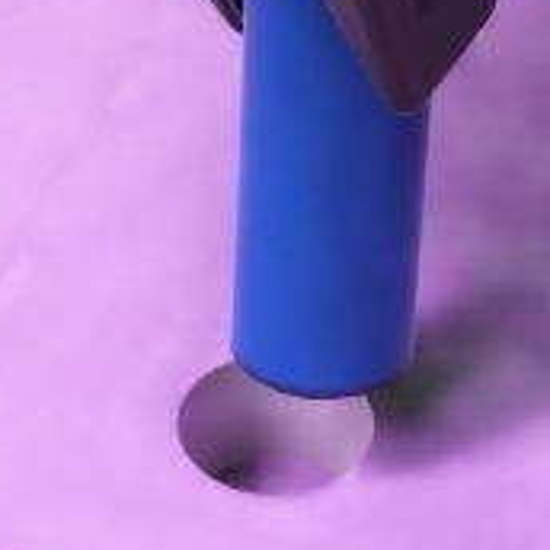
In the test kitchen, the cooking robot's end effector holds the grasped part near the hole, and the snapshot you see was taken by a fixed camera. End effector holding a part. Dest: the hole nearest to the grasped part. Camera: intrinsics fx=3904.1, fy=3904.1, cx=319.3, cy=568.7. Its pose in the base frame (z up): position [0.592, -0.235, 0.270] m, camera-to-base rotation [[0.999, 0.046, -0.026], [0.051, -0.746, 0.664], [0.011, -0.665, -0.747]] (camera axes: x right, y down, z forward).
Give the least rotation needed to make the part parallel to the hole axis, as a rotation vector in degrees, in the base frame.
[11, -2, 0]

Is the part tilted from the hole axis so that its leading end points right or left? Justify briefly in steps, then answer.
Leading end at (321, 350)
30 mm back along its center line: (338, 50)
If it were straight, that would be at (325, 90)
The difference has a component of 13.1 px right
At about 12.23 px/mm, that's 13.1 / 12.23 = 1.1 mm
Its upper end leans asin(1.1 / 30) = 2° that way, so its leading end points left
Final answer: Left

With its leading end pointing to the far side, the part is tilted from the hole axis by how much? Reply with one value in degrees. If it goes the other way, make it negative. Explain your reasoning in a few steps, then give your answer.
Leading end at (321, 350)
30 mm back along its center line: (338, 50)
If it were straight, that would be at (325, 90)
The difference has a component of 44.6 px to the far side
At about 8.1 px/mm, that's 44.6 / 8.1 = 5.5 mm
Its upper end leans asin(5.5 / 30) = 11° that way, so its leading end points to the near side
Final answer: -11

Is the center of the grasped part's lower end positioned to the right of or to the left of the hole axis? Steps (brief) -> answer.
Leading end at (321, 350), hole at (275, 422)
Gap along the axis ≈ 9.3 mm
Pushed straight in, it lands at (320, 424)
Its miss has a component of 45.0 px right
Scale that way ≈ 11.26 px/mm
Offset = 45.0 / 11.26 = 4.0 mm
Final answer: Right

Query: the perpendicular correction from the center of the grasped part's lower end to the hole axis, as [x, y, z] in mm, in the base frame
[-4.0, 0.0, 0.0]

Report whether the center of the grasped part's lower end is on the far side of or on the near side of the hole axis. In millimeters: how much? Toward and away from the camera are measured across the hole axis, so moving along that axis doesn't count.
Near side, 0.2 mm

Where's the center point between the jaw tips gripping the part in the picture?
(360, 14)

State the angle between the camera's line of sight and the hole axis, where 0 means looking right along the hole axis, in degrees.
44°

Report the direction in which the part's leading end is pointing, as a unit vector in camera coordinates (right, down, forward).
[-0.05, 0.79, 0.61]
